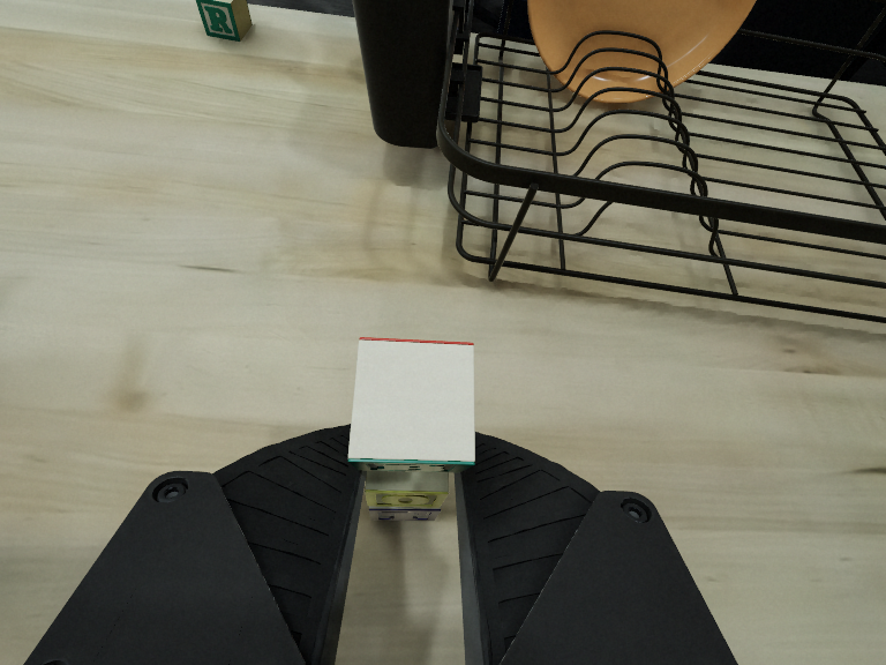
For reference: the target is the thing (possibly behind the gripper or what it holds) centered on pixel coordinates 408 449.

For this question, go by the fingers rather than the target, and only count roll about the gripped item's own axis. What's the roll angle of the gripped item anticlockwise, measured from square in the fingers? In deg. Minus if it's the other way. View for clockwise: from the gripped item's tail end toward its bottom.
1
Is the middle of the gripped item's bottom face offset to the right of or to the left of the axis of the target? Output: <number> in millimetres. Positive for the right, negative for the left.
-0.7
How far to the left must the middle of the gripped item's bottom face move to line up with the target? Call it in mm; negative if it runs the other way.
-0.7
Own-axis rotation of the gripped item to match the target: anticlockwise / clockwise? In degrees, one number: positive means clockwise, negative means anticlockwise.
0
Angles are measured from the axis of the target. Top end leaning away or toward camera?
toward
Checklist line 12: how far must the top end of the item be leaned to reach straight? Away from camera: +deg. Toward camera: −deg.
10°
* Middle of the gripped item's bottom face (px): (411,419)
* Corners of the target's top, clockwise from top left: (371,408), (448,412), (449,494), (364,492)
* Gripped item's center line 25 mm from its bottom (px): (414,401)
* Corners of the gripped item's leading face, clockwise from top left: (366,369), (459,373), (459,472), (358,470)
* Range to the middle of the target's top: 16.6 cm
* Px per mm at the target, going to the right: 2.7
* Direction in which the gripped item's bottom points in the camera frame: [-0.09, 0.36, 0.93]
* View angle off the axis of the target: 16°
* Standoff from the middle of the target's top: 32.5 mm
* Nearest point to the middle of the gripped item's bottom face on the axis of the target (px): (413,419)
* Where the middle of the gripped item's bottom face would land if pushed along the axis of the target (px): (407,449)
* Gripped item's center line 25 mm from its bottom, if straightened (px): (416,386)
